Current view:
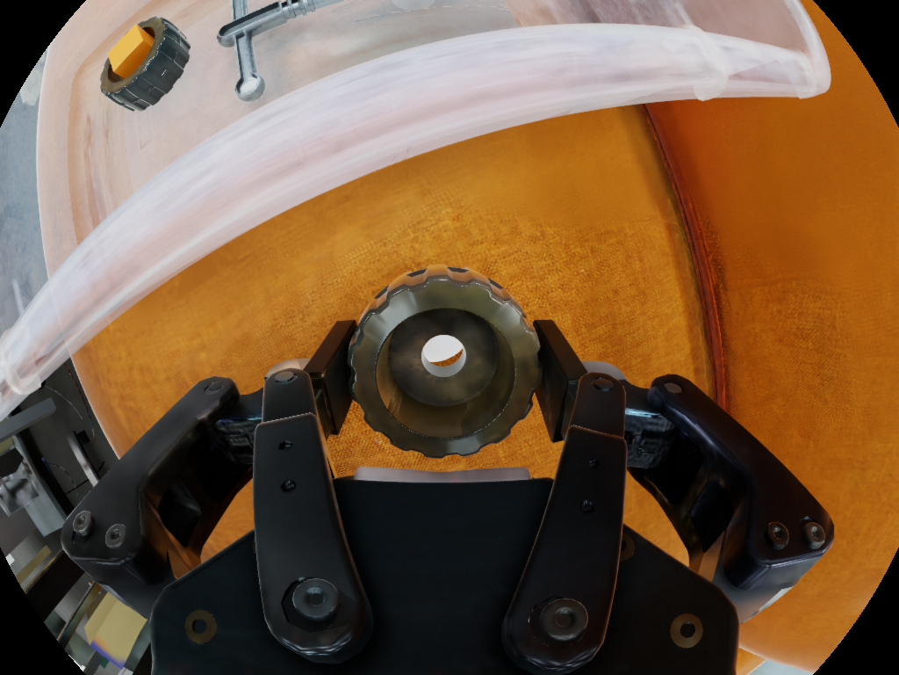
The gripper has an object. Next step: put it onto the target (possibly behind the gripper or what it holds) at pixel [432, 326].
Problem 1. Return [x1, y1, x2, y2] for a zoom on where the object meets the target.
[320, 160, 590, 430]
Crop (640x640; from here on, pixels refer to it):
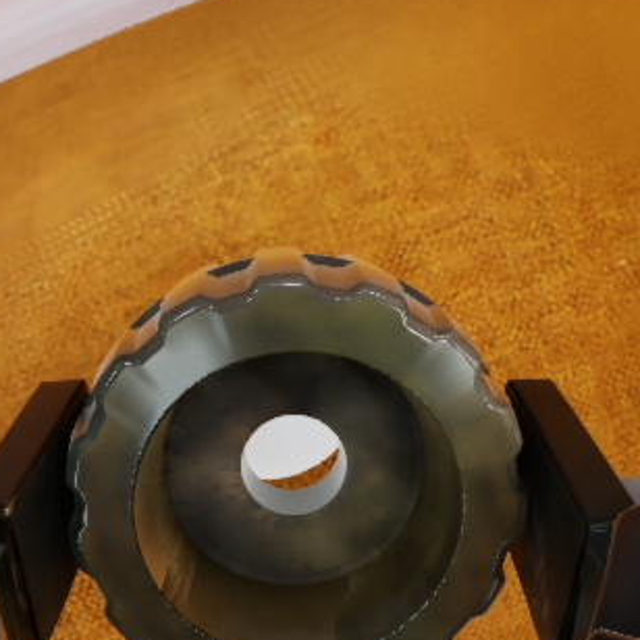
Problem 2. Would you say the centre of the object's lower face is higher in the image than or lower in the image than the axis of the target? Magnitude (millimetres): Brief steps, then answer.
Leading end at [291, 442], target at [266, 395]
Gap along the axis ≈ 2.6 mm
Pushed straight on, it lands at [290, 438]
Its miss has a component of 43.3 px down in the image
Scale that way ≈ 6.14 px/mm
Offset = 43.3 / 6.14 = 7.1 mm
Final answer: lower, 7.1 mm
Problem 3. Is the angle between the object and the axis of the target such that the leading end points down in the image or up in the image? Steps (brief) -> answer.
Leading end at [291, 442]
30 mm back along its center line: [298, 512]
If it were straight, that would be at [304, 499]
The difference has a component of 12.9 px down in the image
At about 7.79 px/mm, that's 12.9 / 7.79 = 1.7 mm
Its rear end leans asin(1.7 / 30) = 3° that way, so its leading end points up in the image
Final answer: up
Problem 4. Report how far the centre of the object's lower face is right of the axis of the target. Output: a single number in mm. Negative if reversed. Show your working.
Leading end at [291, 442], target at [266, 395]
Gap along the axis ≈ 2.6 mm
Pushed straight on, it lands at [290, 438]
Its miss has a component of 23.4 px right
Scale that way ≈ 6.25 px/mm
Offset = 23.4 / 6.25 = 3.7 mm
Final answer: 3.7
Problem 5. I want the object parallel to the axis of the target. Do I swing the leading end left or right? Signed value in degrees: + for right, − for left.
-1
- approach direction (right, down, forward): [-0.07, -0.21, 0.98]
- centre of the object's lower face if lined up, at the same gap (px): [267, 398]
